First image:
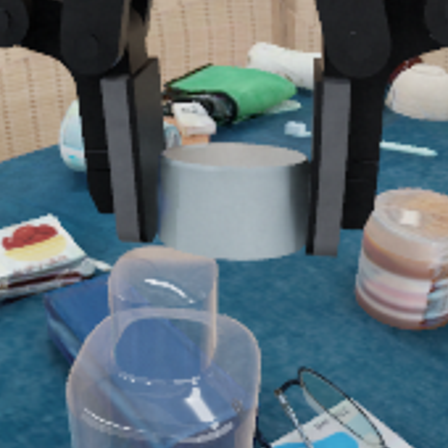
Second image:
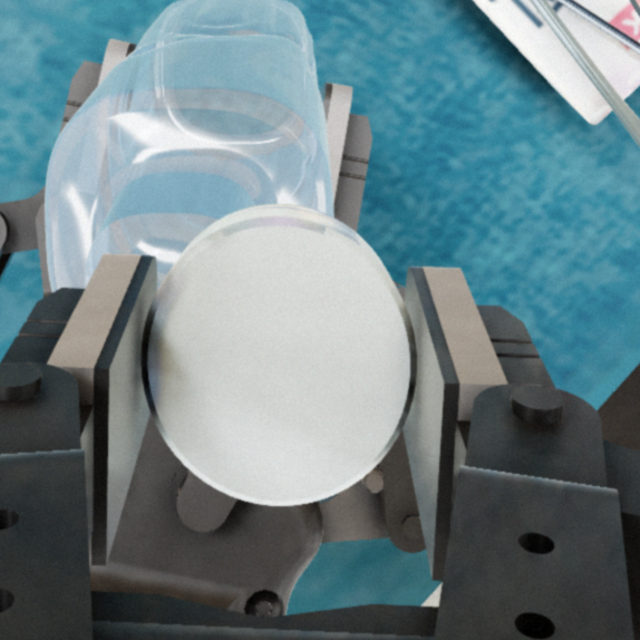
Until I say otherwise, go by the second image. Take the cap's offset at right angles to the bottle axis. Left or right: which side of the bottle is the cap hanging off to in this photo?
right
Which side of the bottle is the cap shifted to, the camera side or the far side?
The camera side, 2.6 mm.
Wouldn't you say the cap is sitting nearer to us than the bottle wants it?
Yes
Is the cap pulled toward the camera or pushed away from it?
pulled
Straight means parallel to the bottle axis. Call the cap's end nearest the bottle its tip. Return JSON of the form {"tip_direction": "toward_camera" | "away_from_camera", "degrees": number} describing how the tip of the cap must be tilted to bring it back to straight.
{"tip_direction": "toward_camera", "degrees": 12}
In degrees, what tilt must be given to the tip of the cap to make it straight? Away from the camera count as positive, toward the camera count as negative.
-12°
